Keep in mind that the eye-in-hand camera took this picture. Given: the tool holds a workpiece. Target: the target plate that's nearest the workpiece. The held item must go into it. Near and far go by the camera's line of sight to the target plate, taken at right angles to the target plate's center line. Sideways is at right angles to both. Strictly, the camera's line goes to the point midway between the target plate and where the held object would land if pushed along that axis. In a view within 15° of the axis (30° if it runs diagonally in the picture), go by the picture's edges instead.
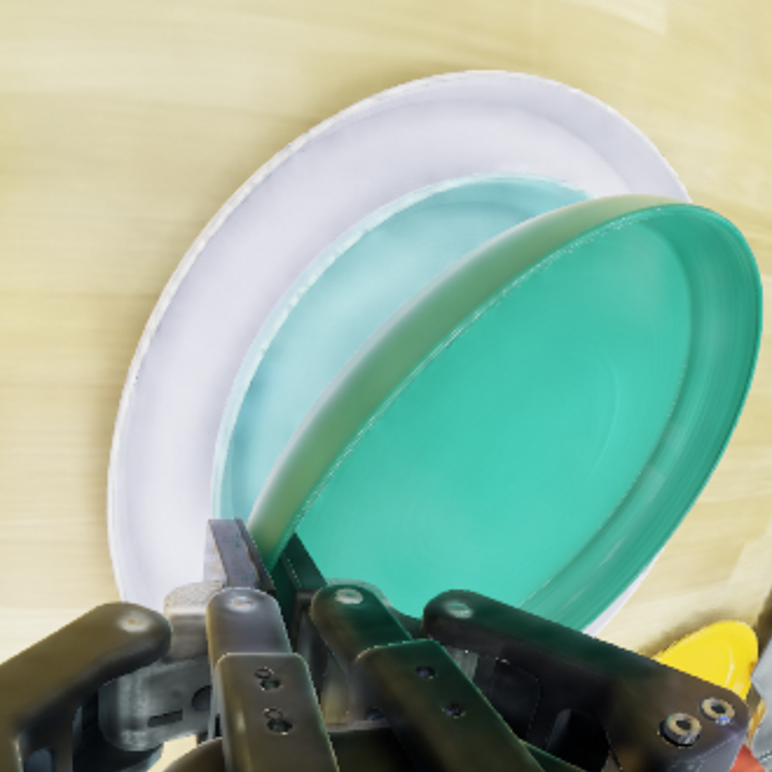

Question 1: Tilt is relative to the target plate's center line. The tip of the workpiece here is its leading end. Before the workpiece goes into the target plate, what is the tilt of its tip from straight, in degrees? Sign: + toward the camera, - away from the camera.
+16°
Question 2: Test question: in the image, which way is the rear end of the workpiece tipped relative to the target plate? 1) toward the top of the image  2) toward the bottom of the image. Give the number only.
2
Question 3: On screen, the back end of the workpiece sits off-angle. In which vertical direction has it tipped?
Down
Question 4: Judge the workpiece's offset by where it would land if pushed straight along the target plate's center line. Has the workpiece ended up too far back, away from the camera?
No
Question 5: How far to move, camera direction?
19 mm away from the camera.
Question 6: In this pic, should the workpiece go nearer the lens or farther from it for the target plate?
Farther
